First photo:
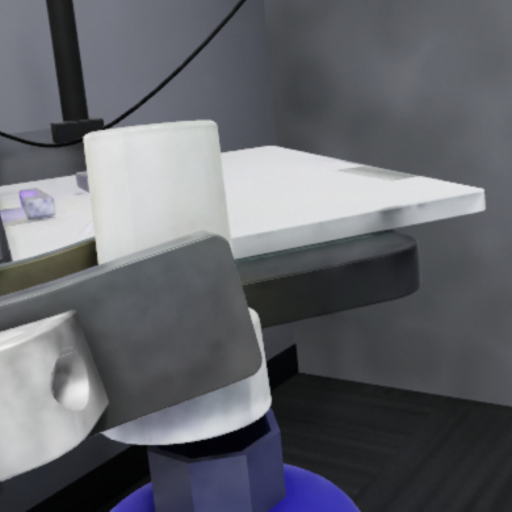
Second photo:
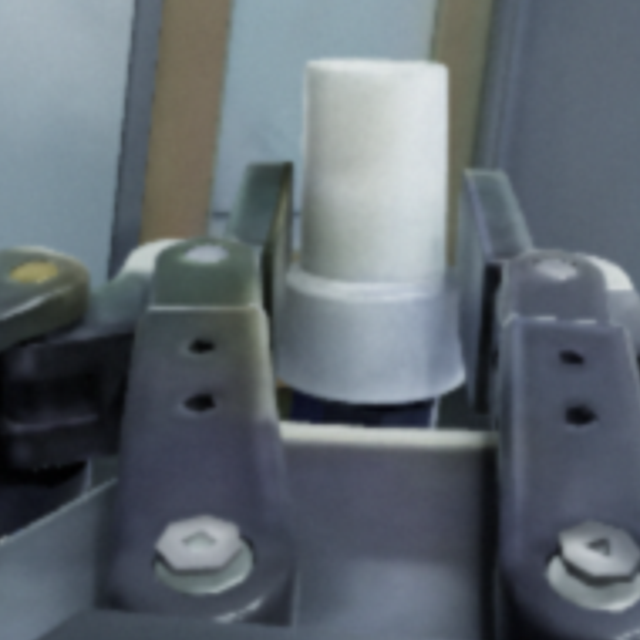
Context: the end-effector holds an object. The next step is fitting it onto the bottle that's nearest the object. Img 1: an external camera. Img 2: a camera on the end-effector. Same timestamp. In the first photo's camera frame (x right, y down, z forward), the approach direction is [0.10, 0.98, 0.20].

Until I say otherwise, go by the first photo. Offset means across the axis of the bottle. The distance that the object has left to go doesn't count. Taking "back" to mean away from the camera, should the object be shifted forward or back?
back
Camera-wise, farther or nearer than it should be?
Nearer
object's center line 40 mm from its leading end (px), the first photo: (156, 171)
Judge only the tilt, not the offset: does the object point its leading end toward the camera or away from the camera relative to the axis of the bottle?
toward
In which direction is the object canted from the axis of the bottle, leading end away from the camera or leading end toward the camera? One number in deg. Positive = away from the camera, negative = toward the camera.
-6
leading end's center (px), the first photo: (185, 412)
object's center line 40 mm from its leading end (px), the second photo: (376, 110)
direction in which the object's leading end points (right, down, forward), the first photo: [0.11, 0.99, 0.09]
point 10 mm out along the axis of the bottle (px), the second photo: (376, 323)
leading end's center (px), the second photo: (370, 371)
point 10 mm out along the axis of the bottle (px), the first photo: (205, 372)
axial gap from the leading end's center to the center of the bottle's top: 4 mm
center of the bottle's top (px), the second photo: (368, 385)
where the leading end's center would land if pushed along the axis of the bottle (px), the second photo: (367, 395)
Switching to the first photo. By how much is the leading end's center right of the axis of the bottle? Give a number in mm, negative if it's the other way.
-4
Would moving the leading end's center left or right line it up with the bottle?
right
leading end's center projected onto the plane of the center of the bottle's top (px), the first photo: (188, 434)
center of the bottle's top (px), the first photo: (212, 428)
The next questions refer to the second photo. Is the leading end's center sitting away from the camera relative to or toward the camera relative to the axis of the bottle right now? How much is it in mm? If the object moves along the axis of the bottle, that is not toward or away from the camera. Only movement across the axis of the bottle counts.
toward, 4 mm
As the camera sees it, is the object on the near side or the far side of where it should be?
the near side
